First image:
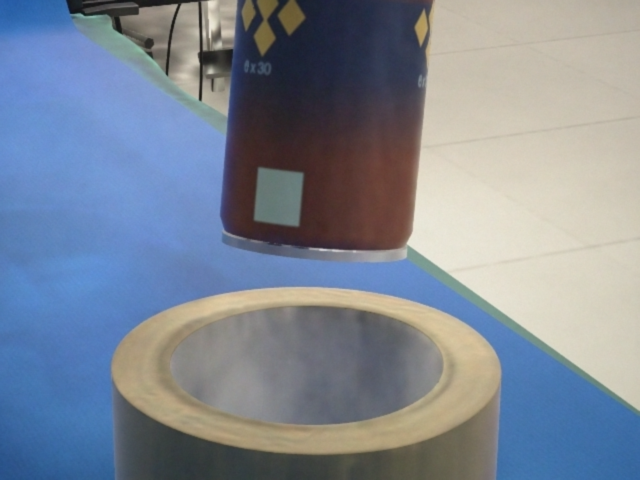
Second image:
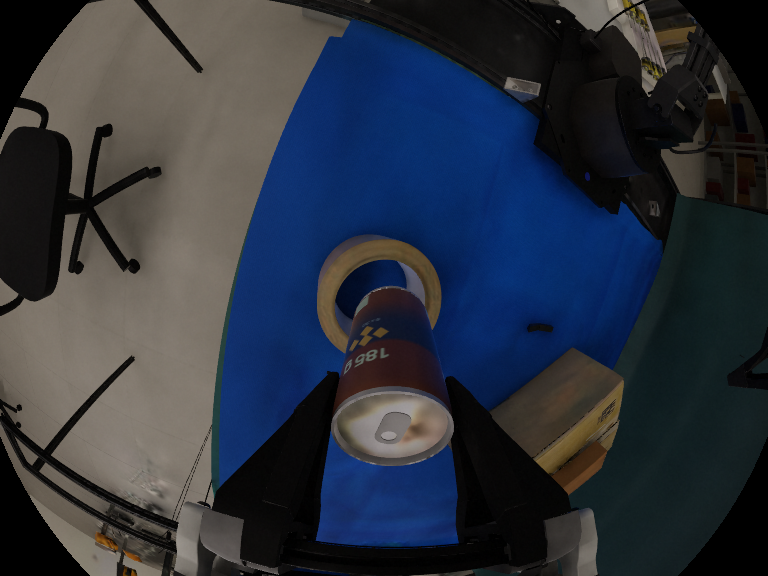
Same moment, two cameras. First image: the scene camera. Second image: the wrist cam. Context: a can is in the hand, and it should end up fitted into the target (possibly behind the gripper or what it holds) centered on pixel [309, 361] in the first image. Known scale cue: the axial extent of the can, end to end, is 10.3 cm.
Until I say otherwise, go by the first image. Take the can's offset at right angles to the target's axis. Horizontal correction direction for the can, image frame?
left
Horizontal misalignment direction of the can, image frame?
right
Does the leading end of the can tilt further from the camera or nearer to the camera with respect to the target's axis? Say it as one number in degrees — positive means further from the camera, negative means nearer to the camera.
-15
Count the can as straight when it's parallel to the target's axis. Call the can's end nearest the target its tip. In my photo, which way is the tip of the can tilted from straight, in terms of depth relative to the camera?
Toward the camera
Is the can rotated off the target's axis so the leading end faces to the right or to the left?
Left
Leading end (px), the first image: x=314, y=247
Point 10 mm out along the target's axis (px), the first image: x=309, y=328
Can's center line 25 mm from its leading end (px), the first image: x=322, y=156
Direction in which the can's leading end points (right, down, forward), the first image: [-0.09, 0.99, 0.12]
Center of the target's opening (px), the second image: x=381, y=304
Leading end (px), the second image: x=391, y=318
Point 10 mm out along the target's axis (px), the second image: x=384, y=308
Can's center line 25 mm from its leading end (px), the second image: x=391, y=337
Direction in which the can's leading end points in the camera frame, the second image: [0.01, -0.38, 0.93]
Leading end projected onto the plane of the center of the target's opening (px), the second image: x=381, y=303
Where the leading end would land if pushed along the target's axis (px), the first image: x=311, y=361
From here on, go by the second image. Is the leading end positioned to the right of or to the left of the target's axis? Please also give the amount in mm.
0.3 mm left
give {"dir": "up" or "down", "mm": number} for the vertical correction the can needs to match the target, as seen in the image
{"dir": "down", "mm": 0.7}
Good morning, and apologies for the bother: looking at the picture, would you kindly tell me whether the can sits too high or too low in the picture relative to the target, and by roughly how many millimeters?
Too high, by 0.7 mm
